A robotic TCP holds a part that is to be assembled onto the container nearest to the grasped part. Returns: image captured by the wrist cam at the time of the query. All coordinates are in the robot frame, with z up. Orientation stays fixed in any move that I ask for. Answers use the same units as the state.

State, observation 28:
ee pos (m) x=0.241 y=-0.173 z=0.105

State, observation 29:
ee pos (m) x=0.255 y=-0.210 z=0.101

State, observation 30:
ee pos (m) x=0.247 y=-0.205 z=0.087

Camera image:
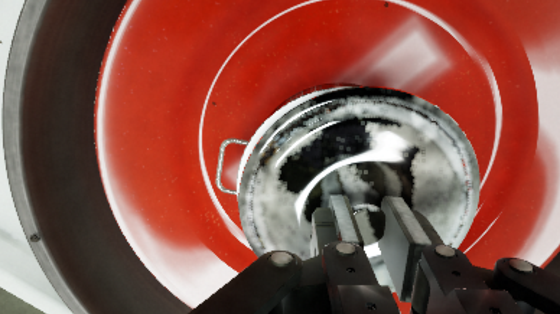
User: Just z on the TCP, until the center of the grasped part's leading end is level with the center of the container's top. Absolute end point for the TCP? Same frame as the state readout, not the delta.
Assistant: x=0.247 y=-0.205 z=0.058
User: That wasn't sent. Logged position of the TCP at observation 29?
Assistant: x=0.255 y=-0.210 z=0.101
